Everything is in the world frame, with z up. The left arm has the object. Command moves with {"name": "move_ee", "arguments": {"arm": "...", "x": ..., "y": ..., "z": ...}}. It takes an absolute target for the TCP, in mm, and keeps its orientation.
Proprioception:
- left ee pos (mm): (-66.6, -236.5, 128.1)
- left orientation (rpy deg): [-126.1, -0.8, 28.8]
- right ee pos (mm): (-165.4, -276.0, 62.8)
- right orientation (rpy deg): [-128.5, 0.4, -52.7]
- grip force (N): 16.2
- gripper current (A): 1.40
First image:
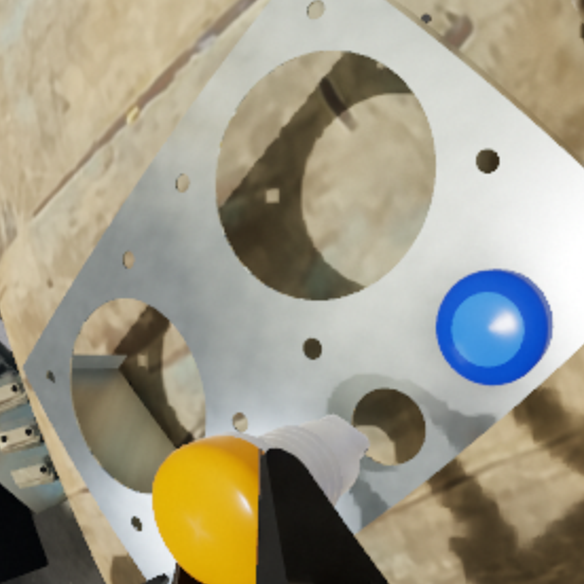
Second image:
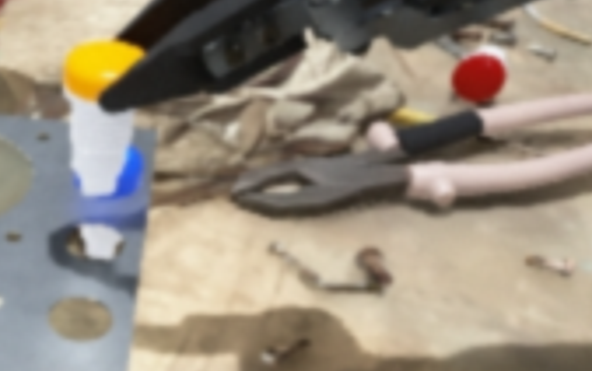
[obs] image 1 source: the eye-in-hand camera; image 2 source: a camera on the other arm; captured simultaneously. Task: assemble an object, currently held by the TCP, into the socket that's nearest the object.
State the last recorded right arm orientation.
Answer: [-128.5, 0.4, -52.7]
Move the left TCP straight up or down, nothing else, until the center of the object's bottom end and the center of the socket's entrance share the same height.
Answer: {"name": "move_ee", "arguments": {"arm": "left", "x": -66.6, "y": -236.5, "z": 102.8}}
